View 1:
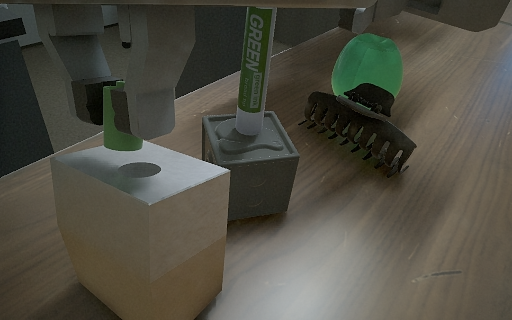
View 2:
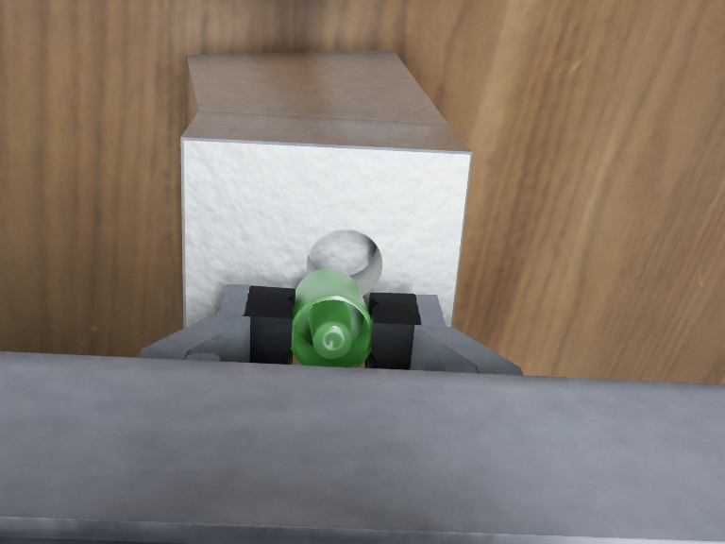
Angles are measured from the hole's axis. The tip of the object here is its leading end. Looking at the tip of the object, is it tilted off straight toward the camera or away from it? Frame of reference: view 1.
Toward

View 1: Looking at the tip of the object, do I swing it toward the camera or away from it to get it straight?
Away

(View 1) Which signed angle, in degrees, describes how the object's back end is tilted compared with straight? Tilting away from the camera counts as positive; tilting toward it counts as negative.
+3°

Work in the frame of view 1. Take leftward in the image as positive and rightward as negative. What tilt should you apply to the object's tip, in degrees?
-5°

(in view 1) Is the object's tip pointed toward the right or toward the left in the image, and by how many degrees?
Toward the left, 5°

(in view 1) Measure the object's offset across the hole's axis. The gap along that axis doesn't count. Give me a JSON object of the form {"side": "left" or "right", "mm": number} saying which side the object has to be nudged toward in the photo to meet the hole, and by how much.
{"side": "right", "mm": 6.3}

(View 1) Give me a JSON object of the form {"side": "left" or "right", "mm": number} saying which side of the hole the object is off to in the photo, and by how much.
{"side": "left", "mm": 6.3}
